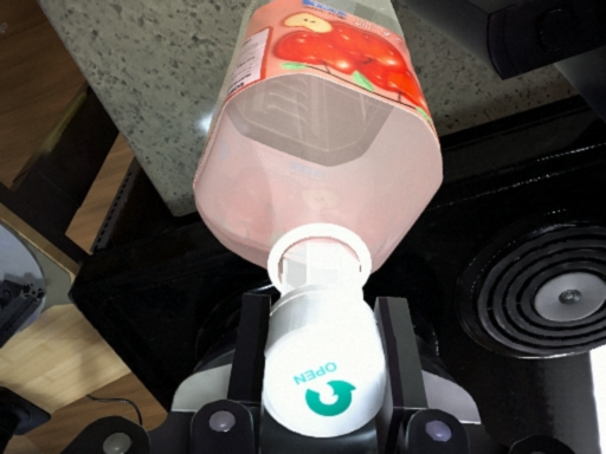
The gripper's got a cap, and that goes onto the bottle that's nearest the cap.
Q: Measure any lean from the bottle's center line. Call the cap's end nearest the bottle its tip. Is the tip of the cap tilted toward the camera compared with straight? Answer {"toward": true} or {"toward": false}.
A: {"toward": false}
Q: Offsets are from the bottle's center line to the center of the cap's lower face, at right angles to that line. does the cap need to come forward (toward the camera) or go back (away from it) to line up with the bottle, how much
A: back, 5.4 mm
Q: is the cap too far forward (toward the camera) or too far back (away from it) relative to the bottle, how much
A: too far forward, 5.4 mm
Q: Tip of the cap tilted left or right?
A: Left
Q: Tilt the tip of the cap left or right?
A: Right
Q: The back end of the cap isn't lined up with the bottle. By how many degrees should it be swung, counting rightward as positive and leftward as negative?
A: -2°
